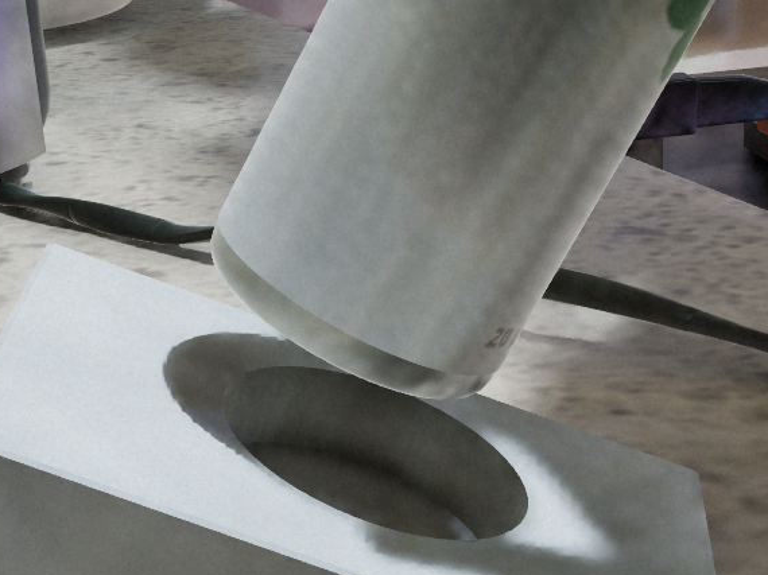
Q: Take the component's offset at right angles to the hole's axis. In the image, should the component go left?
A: No
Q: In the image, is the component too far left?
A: Yes
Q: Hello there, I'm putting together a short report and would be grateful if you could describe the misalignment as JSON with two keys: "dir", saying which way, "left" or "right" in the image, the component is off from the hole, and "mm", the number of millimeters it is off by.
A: {"dir": "left", "mm": 11.4}
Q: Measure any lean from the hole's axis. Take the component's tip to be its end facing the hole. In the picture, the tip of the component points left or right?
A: left
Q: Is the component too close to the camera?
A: No.
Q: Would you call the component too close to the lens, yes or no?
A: No
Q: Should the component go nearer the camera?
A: Yes
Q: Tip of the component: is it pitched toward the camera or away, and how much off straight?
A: Toward, 5°
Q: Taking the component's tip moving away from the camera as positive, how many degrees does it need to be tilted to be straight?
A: 5°
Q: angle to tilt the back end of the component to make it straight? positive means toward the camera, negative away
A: +5°
